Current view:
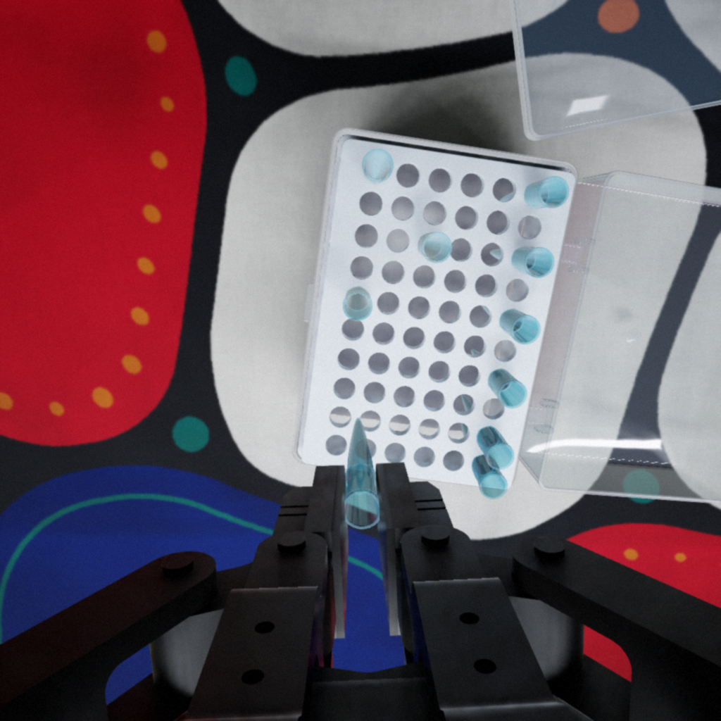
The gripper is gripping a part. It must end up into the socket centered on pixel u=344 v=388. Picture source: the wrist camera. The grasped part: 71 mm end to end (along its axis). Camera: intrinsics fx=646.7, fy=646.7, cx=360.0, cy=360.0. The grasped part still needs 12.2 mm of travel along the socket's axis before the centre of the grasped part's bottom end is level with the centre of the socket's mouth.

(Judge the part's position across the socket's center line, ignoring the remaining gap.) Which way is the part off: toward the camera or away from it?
Away from the camera, 7.5 mm.

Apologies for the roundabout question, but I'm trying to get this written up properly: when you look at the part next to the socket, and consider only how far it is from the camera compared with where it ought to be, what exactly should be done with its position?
Move it closer to the camera

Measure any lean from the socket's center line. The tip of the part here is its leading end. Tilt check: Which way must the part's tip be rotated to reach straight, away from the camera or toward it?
The tip must be rotated 2° toward the camera.

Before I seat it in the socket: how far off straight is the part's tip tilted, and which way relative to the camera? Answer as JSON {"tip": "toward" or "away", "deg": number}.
{"tip": "away", "deg": 2}

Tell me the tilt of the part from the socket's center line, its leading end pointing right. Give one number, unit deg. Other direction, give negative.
0

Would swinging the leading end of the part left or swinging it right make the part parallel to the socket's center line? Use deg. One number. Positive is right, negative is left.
0

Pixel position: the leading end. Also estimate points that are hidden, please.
x=358, y=419

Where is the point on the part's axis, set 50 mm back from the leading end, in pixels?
x=360, y=475

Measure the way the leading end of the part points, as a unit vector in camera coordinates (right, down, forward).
[-0.02, -0.19, 0.98]

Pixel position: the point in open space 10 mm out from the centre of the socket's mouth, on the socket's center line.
x=344, y=396

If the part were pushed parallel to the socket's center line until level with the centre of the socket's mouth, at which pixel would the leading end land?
x=357, y=409

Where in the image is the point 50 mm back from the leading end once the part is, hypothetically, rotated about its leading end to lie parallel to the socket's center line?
x=359, y=480

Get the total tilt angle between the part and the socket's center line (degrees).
2 deg
